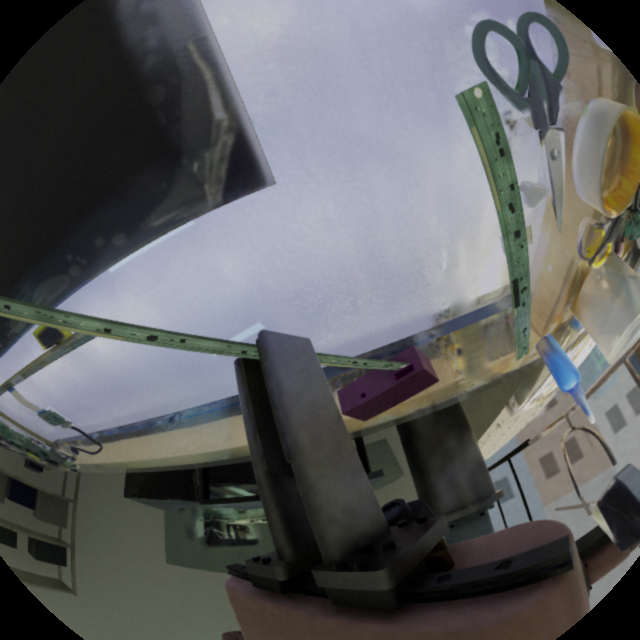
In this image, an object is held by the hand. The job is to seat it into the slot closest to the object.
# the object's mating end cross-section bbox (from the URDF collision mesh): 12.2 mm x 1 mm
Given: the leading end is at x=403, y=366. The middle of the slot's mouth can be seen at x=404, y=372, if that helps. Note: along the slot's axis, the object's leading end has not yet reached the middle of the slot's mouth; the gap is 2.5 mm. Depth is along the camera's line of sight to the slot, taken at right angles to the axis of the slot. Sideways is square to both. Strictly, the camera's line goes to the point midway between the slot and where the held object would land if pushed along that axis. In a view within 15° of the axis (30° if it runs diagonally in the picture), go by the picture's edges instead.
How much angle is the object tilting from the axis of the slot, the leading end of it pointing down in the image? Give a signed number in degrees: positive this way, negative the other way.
-14
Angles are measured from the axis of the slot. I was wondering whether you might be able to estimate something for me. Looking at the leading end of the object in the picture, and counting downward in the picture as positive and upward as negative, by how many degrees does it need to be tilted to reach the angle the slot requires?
+14°
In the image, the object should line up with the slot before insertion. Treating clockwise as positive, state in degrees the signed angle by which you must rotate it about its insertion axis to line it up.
-11°
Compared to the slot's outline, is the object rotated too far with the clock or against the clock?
with
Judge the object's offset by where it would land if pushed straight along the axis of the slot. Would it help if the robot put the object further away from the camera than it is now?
No
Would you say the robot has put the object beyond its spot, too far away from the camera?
Yes
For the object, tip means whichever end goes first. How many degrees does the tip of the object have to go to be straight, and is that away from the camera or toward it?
8°, toward the camera
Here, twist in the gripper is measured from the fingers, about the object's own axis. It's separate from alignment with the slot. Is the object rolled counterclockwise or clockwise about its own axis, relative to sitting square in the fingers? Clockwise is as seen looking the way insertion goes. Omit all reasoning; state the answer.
Clockwise
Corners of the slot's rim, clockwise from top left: x=393, y=374, x=411, y=363, x=414, y=369, x=396, y=380
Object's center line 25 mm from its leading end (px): x=386, y=365
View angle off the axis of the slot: 32°
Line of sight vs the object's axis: 28°
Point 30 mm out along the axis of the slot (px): x=384, y=359
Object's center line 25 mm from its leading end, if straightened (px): x=387, y=355
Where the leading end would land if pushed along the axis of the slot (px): x=404, y=367
